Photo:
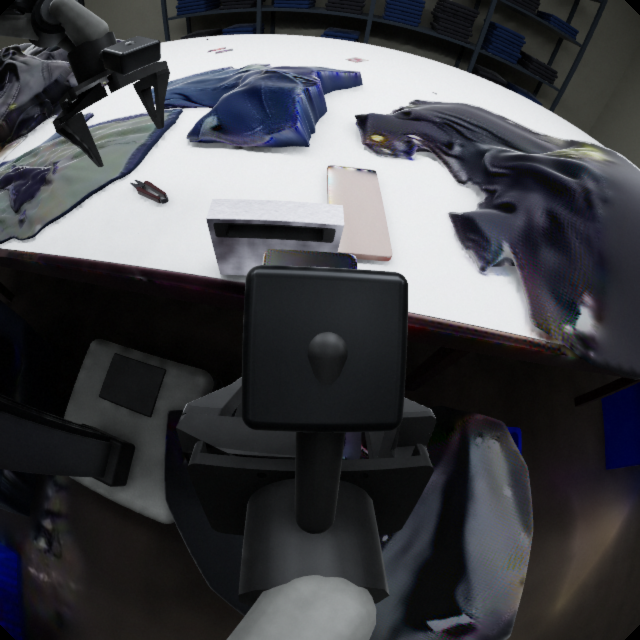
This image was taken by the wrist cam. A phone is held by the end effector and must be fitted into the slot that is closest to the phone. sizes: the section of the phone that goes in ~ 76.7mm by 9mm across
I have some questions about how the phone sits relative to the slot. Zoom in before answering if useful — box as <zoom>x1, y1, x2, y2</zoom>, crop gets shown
<zoom>160, 100, 410, 350</zoom>
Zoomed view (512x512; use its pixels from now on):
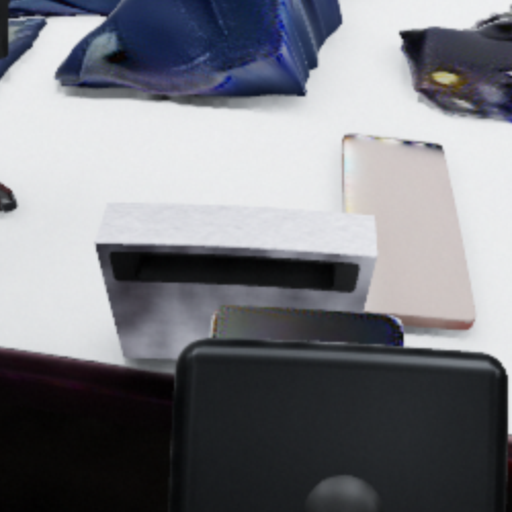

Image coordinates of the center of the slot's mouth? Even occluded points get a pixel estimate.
(233, 270)

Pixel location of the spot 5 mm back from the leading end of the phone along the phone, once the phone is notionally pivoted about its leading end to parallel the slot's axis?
(308, 323)

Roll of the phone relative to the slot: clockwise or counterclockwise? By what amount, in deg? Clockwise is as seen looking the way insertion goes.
Counterclockwise, 1°

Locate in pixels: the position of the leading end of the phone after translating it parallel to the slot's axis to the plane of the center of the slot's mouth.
(308, 290)

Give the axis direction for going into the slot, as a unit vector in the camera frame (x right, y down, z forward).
[0.00, -0.89, 0.45]

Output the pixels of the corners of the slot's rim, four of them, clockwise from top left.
(131, 254), (337, 264), (332, 288), (135, 279)

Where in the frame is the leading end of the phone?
(308, 313)

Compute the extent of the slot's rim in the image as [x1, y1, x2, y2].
[131, 254, 337, 288]

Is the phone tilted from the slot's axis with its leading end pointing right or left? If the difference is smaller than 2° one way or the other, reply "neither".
neither

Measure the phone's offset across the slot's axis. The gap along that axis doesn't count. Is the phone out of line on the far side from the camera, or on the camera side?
On the far side from the camera, 9.3 mm.

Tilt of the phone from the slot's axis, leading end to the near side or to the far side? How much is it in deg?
Near side, 7°

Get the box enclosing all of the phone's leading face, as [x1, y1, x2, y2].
[218, 302, 398, 325]
